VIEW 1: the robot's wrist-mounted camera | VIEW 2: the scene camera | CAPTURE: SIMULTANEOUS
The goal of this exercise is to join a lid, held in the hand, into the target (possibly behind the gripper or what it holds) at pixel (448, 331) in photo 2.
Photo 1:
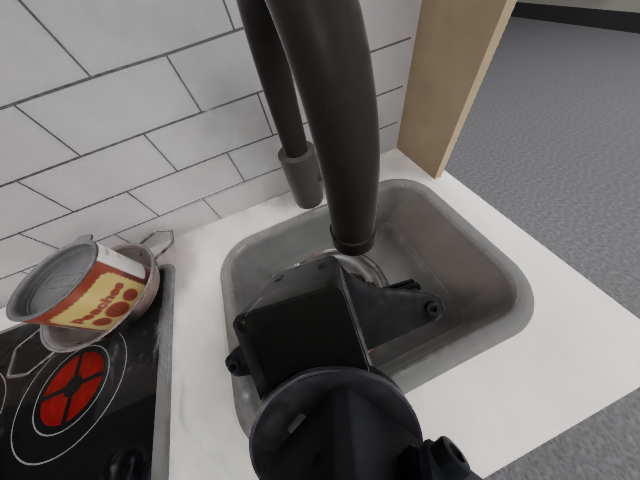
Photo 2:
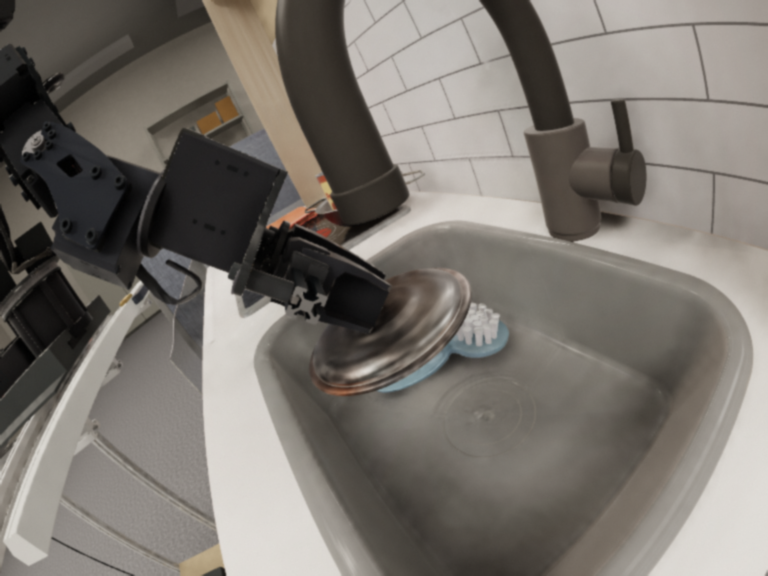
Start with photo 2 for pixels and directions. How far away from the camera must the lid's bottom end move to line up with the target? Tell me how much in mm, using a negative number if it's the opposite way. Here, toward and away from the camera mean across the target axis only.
-18
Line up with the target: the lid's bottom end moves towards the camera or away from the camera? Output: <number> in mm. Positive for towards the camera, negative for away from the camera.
+18
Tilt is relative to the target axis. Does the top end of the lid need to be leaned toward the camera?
Yes
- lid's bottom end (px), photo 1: [334, 299]
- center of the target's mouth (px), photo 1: [352, 271]
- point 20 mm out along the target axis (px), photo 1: [352, 261]
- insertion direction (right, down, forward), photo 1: [0.16, 0.54, 0.83]
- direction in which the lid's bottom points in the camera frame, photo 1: [0.25, 0.44, 0.87]
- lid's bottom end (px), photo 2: [385, 324]
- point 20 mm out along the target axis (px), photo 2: [435, 298]
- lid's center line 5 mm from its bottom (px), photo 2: [380, 317]
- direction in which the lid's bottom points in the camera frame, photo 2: [0.49, 0.78, 0.38]
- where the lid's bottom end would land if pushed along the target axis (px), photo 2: [390, 333]
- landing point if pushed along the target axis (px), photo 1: [335, 301]
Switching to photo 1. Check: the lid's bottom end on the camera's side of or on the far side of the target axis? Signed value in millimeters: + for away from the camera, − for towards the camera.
-25
